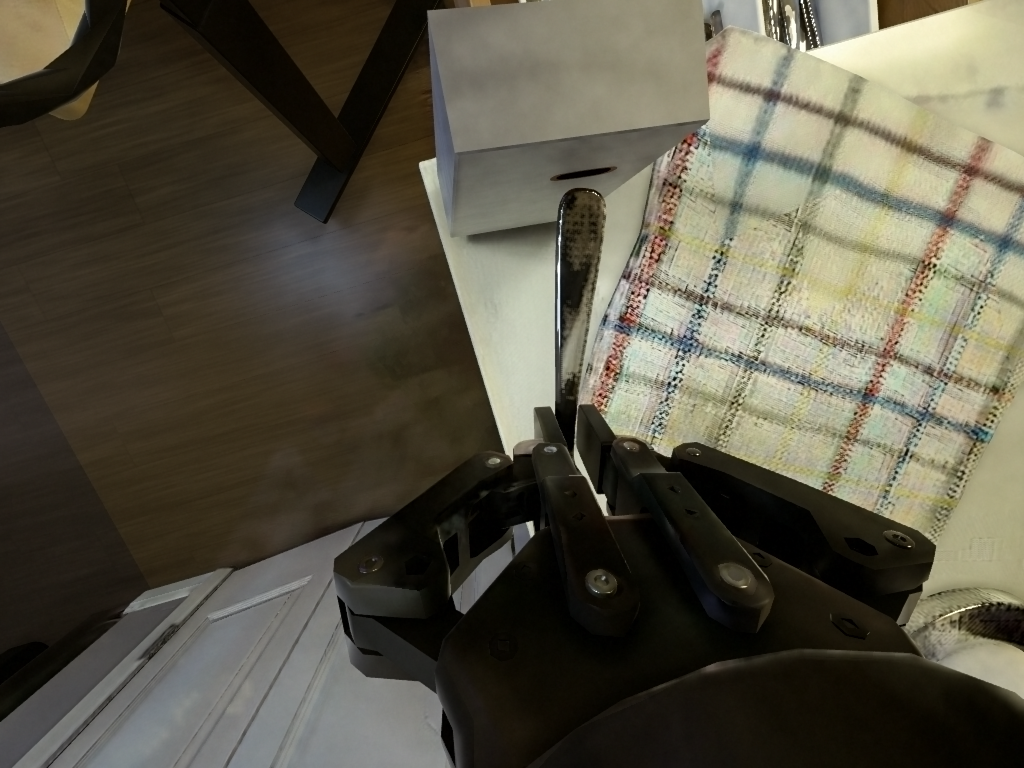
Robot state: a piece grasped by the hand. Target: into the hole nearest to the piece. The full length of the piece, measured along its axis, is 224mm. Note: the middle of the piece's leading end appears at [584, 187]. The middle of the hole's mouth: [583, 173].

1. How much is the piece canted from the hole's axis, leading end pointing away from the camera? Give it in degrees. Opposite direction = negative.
0
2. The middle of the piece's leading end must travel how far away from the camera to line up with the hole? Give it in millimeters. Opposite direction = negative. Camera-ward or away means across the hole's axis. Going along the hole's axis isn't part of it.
-1.7
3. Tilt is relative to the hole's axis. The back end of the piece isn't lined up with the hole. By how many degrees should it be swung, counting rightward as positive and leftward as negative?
+13°
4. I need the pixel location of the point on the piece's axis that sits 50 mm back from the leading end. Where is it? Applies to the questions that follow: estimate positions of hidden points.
[573, 322]
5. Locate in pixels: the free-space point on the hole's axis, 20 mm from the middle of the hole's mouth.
[591, 230]
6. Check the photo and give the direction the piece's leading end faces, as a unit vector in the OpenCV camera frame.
[0.05, -0.96, -0.26]
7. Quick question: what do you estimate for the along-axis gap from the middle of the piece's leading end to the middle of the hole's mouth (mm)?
4.4 mm
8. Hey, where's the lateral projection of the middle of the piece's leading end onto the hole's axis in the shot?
[585, 186]
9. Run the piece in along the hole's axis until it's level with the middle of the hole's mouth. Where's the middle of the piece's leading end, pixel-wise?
[582, 175]
